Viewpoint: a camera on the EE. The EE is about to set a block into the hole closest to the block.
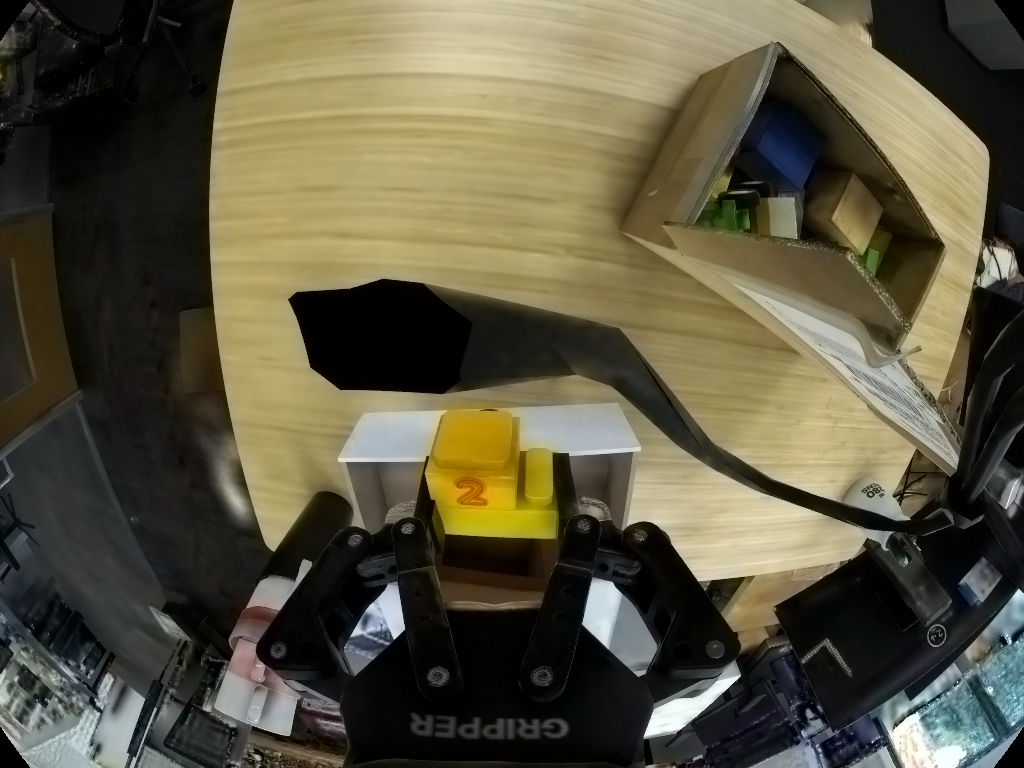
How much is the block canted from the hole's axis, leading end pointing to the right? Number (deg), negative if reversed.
12

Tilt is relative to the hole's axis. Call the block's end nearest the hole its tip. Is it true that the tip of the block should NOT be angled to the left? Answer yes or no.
no

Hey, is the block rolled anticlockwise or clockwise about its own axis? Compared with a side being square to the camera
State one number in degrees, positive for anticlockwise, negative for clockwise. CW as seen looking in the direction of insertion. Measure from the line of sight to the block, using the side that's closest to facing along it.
-7

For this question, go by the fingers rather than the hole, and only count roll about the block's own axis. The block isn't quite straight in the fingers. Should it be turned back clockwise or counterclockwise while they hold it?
It should be turned back counterclockwise, 4 degrees.

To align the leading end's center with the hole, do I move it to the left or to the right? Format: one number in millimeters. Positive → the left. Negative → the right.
-2.7

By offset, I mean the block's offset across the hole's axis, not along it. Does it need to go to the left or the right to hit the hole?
right

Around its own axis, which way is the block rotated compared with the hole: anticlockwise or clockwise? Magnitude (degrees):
4° clockwise

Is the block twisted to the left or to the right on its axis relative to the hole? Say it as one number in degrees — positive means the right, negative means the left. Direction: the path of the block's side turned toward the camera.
-4

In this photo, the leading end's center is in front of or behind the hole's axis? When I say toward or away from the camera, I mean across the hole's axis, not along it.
In front

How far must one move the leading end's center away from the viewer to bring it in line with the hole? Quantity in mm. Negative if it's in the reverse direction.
11.2

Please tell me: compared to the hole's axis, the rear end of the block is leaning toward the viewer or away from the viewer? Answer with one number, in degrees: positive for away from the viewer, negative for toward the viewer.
-15

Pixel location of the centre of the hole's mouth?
(494, 547)

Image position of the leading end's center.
(500, 506)

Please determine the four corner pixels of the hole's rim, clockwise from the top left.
(447, 517), (539, 530), (545, 578), (441, 565)

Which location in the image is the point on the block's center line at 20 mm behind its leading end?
(498, 476)

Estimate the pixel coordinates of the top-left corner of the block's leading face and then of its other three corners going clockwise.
(451, 476), (555, 480), (556, 539), (439, 533)

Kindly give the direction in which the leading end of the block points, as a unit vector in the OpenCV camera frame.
[0.02, 0.80, 0.59]

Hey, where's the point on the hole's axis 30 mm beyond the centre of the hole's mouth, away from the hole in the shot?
(507, 503)

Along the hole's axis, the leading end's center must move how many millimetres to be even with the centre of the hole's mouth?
36.1 mm

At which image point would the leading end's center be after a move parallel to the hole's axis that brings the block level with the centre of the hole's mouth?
(484, 561)
